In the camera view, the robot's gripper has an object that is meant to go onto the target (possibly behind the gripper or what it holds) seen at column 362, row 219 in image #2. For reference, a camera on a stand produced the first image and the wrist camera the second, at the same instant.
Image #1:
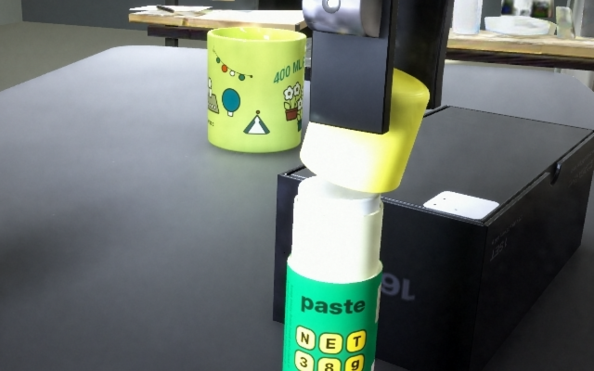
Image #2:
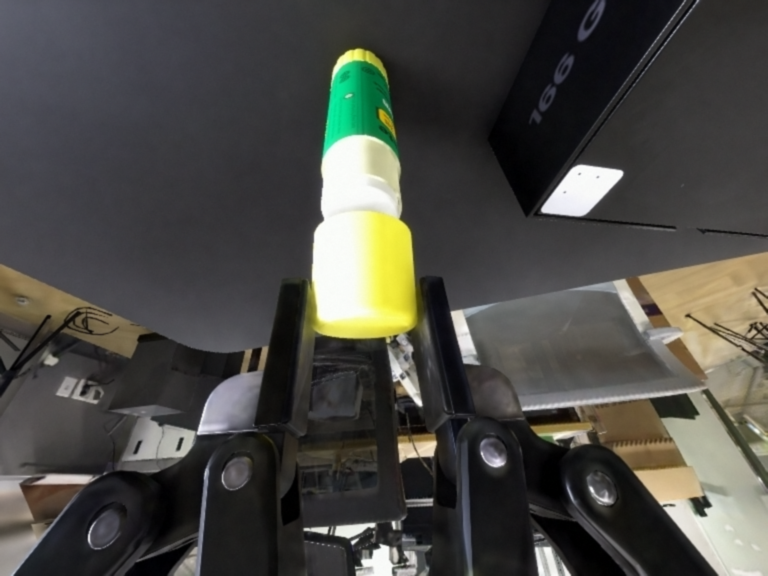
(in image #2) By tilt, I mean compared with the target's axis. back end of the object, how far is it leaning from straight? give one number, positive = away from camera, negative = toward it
+14°
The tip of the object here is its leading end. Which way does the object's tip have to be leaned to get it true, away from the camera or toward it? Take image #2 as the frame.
Away
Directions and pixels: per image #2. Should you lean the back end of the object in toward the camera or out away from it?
toward
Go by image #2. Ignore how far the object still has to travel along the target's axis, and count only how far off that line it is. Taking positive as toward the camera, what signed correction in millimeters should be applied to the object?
+2.7 mm
